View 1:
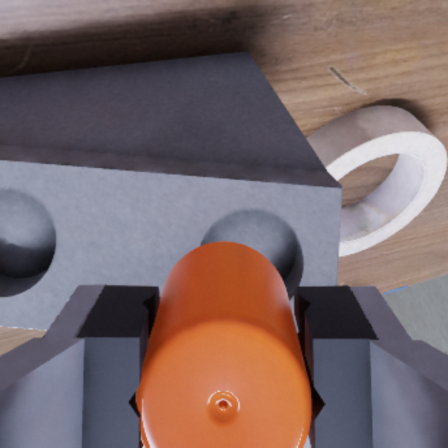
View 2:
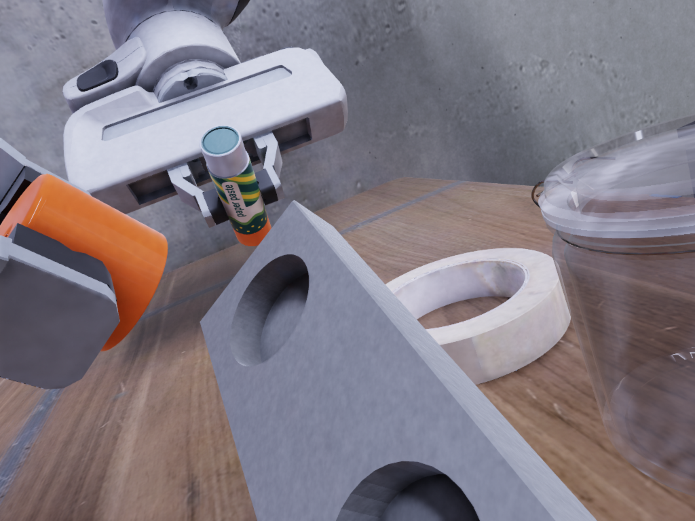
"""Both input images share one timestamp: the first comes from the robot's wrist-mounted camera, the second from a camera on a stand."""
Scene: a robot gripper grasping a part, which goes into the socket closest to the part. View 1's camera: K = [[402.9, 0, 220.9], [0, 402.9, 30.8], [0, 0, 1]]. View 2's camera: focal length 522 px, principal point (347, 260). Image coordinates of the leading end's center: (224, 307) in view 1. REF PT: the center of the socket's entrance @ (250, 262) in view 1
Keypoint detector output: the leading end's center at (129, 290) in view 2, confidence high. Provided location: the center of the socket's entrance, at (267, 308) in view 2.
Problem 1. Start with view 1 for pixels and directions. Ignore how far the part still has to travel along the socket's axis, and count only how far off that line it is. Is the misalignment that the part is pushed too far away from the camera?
No
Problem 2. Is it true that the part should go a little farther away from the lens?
Yes
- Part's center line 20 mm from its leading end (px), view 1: (223, 386)
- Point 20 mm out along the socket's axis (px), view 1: (256, 303)
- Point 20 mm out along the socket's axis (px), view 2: (201, 275)
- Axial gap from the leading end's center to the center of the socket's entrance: 34.5 mm
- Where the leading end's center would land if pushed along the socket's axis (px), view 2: (260, 347)
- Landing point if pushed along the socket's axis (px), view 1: (223, 236)
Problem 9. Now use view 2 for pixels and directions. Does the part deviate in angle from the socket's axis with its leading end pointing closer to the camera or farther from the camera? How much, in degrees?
Farther, 1°
